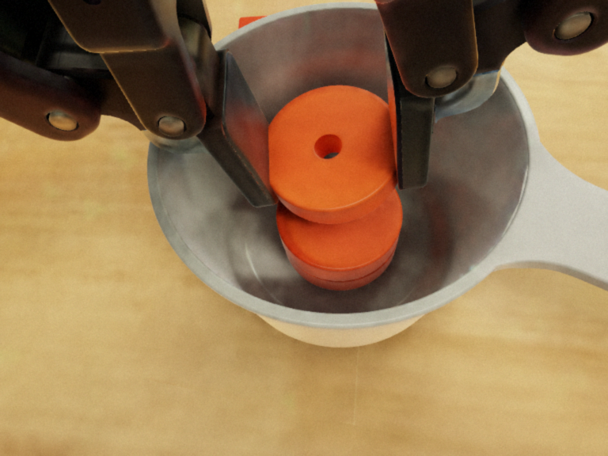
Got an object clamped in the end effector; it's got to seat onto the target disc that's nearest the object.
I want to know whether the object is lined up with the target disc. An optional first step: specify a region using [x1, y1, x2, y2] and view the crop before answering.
[190, 100, 500, 410]
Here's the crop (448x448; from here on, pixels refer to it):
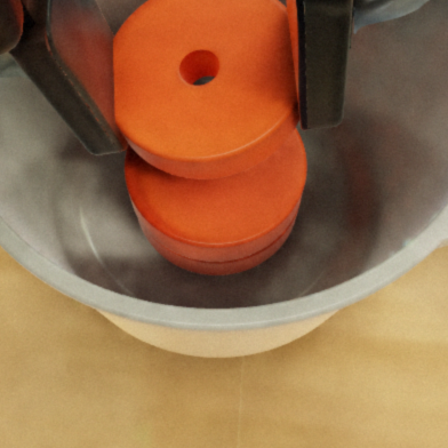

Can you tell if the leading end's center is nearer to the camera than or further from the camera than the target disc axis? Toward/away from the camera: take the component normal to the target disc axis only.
Further

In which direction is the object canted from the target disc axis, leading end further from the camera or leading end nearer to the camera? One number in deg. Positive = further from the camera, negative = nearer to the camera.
+5.1

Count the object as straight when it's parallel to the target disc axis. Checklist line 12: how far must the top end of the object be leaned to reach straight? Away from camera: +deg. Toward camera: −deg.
5.1°
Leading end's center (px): (209, 90)
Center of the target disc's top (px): (214, 160)
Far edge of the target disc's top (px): (213, 83)
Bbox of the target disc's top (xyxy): [124, 83, 307, 246]
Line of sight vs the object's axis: 29.7 deg
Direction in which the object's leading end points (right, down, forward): [0.22, 0.34, 0.92]
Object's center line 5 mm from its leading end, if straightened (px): (208, 75)
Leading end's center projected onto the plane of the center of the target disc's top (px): (210, 121)
